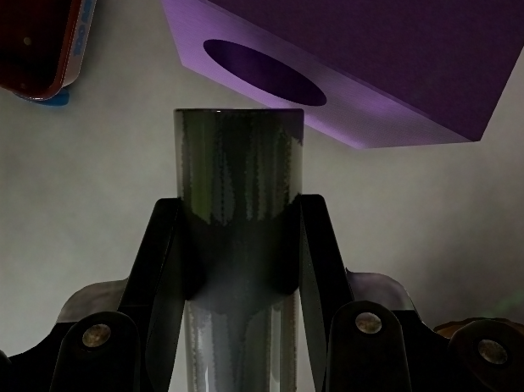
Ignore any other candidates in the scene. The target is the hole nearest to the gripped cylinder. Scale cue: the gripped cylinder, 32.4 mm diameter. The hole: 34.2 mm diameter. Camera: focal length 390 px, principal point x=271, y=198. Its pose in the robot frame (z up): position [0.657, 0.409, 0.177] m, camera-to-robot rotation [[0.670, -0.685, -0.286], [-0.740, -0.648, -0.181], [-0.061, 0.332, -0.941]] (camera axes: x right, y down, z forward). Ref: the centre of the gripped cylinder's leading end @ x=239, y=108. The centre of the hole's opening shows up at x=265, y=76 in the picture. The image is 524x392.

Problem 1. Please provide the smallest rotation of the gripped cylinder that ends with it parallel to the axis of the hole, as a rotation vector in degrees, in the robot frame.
[-10, 7, -23]
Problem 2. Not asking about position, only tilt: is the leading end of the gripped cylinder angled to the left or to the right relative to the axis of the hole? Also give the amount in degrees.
left, 25°
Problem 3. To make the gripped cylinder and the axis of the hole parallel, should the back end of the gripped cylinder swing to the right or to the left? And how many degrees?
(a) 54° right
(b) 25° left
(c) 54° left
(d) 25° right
b
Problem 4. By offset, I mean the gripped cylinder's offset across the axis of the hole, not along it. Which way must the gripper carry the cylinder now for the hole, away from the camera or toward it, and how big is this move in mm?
Away from the camera, 2.4 mm.
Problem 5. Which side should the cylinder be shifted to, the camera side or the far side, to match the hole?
The far side, 2.4 mm.
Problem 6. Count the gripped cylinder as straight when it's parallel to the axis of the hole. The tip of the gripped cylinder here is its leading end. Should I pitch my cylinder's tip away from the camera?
Yes.
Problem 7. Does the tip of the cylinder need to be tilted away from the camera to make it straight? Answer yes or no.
yes
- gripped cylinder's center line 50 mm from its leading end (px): x=241, y=291
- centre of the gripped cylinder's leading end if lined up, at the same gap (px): x=248, y=114
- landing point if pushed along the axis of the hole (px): x=256, y=69
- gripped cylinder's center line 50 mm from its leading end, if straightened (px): x=160, y=289
